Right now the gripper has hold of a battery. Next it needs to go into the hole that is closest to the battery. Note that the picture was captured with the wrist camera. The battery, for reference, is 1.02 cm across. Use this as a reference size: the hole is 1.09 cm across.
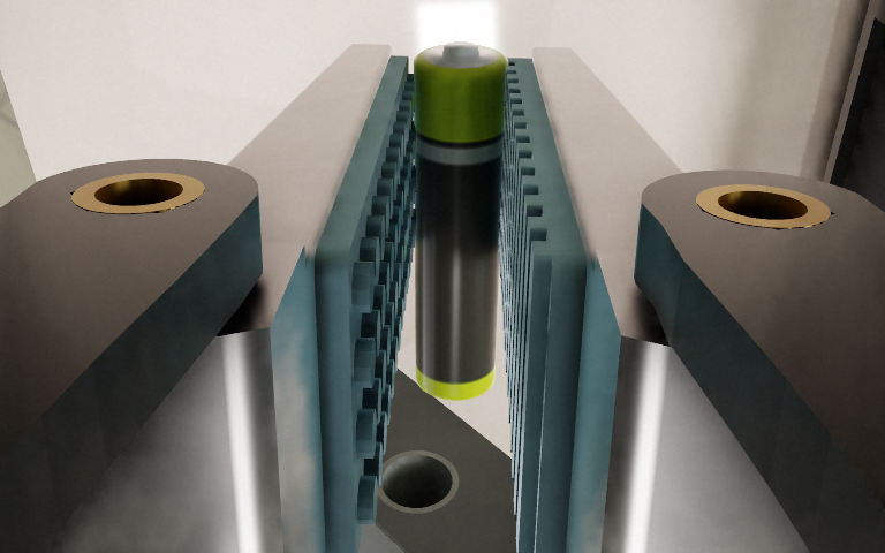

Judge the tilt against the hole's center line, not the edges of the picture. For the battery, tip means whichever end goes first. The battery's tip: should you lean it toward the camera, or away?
away

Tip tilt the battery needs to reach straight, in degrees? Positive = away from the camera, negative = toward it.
+4°

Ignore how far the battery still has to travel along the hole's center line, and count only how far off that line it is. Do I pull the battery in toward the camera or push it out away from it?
Push it out away from the camera, 9.5 mm.

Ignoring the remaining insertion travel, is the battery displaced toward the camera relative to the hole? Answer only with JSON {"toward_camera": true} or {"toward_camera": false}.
{"toward_camera": true}

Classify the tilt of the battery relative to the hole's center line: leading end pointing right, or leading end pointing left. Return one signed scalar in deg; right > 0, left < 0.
-1

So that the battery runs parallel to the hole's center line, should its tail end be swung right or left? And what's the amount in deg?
left, 1°

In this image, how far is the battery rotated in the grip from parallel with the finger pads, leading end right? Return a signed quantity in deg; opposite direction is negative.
0

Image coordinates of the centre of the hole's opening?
[416, 480]

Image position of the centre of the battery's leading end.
[455, 379]

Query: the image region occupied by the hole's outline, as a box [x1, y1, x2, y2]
[381, 455, 452, 508]

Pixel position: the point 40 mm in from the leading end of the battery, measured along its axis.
[460, 84]

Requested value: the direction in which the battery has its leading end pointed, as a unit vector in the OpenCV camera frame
[-0.01, 0.86, 0.51]

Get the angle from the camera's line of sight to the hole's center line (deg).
43°

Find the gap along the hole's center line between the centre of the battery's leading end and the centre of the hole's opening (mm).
28.7 mm

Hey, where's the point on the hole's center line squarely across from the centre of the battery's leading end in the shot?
[413, 334]

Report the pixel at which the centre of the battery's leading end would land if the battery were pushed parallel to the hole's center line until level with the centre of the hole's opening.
[454, 528]

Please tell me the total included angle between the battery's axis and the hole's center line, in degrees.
4°
